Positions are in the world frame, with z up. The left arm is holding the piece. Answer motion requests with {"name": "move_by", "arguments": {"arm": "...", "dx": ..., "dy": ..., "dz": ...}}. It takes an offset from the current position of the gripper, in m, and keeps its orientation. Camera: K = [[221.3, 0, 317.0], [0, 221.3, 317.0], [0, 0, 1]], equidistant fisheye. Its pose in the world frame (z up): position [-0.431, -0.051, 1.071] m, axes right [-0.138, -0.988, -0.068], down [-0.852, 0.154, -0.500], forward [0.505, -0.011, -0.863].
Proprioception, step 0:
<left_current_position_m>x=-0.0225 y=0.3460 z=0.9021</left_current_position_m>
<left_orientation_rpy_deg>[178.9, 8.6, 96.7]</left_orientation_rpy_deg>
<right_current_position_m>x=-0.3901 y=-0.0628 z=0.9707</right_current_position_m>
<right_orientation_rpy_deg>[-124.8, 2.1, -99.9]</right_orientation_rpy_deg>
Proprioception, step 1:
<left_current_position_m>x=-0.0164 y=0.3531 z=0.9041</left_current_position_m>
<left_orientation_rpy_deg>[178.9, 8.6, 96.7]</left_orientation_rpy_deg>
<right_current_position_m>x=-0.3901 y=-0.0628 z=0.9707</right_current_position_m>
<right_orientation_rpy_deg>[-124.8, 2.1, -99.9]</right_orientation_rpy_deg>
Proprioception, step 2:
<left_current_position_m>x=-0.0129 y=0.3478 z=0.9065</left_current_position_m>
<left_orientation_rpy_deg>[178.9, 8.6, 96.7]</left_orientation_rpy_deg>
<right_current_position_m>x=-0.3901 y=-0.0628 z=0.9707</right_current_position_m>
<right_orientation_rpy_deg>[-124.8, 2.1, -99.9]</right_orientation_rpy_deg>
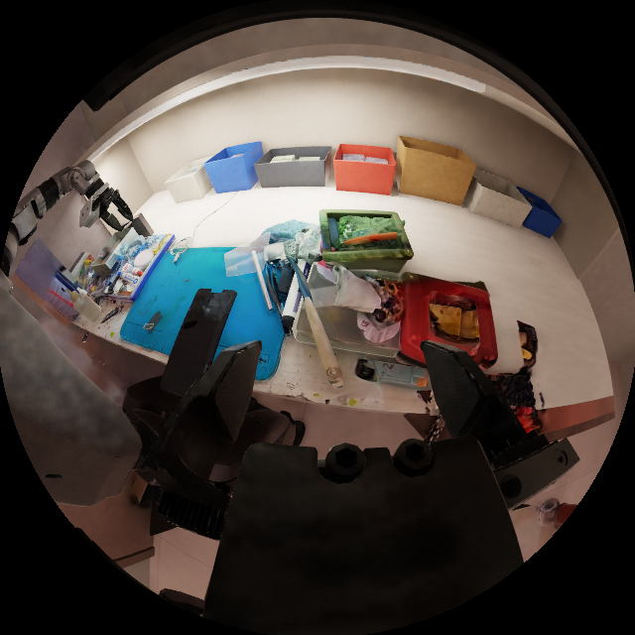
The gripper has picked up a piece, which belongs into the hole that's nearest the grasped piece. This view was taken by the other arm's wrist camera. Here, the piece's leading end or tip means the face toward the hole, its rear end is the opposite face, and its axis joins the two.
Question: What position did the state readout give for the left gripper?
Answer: x=-0.0129 y=0.3478 z=0.9065

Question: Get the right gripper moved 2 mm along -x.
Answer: {"name": "move_by", "arguments": {"arm": "right", "dx": -0.0020, "dy": 0.0000, "dz": 0.0000}}
